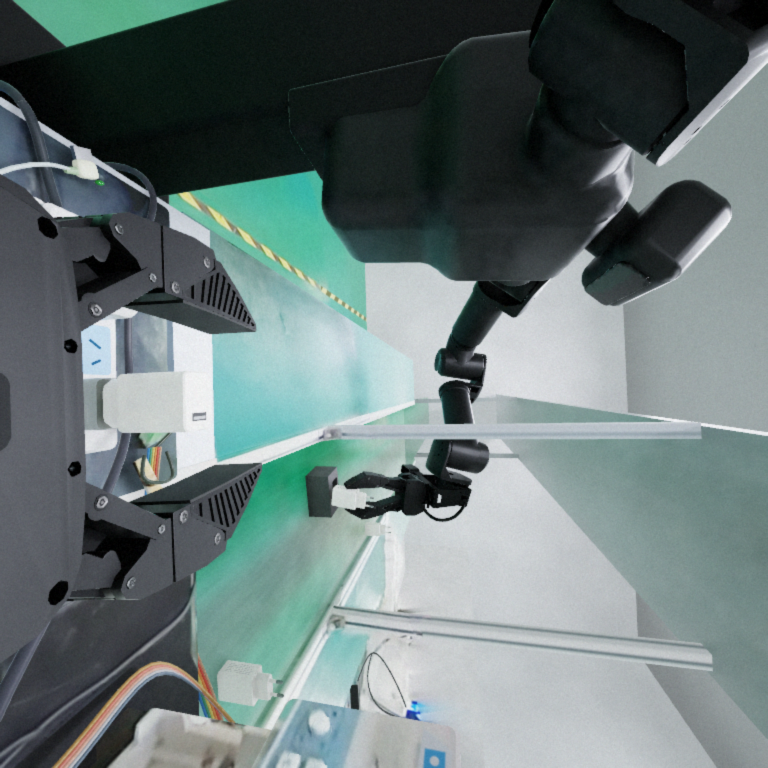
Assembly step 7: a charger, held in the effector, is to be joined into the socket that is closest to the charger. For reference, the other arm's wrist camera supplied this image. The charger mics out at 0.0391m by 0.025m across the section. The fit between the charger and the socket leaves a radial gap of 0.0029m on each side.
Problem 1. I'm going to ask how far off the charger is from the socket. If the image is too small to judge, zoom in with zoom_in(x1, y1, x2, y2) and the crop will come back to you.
zoom_in(290, 450, 390, 550)
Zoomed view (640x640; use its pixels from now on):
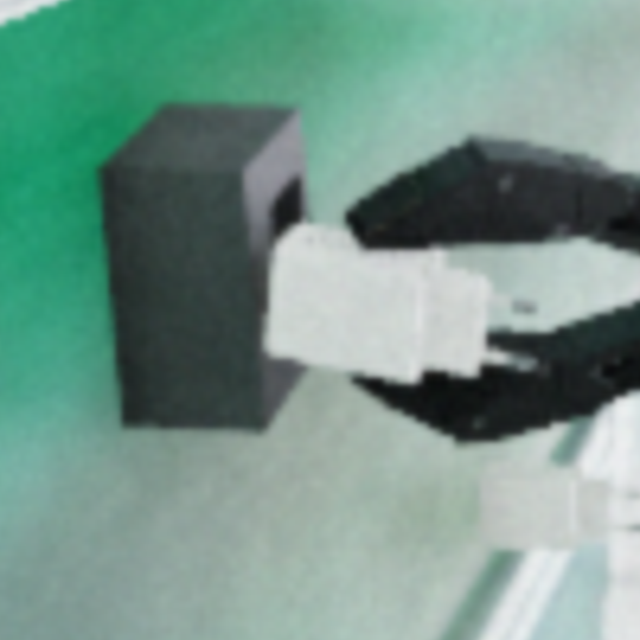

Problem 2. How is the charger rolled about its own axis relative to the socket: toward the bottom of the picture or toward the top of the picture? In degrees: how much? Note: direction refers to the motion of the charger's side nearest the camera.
up, 4°

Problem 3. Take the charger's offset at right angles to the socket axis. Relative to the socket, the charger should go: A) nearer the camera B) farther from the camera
B

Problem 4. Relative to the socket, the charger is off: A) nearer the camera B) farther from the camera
A

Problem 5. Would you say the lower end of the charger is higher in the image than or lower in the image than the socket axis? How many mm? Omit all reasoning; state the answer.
lower, 13 mm

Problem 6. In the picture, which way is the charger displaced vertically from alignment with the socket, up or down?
Down

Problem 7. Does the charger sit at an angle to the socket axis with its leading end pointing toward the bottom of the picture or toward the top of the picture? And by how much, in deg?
up, 8°

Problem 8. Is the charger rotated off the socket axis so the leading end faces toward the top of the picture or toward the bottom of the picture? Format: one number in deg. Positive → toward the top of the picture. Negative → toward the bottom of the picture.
8
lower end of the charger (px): (281, 287)
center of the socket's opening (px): (290, 247)
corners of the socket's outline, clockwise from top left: (299, 168), (309, 288), (280, 329), (269, 205)
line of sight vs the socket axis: 70°
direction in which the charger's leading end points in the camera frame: [-0.97, -0.11, 0.22]
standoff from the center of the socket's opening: 8 mm
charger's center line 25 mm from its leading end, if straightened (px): (352, 289)
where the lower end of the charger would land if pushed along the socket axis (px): (258, 286)
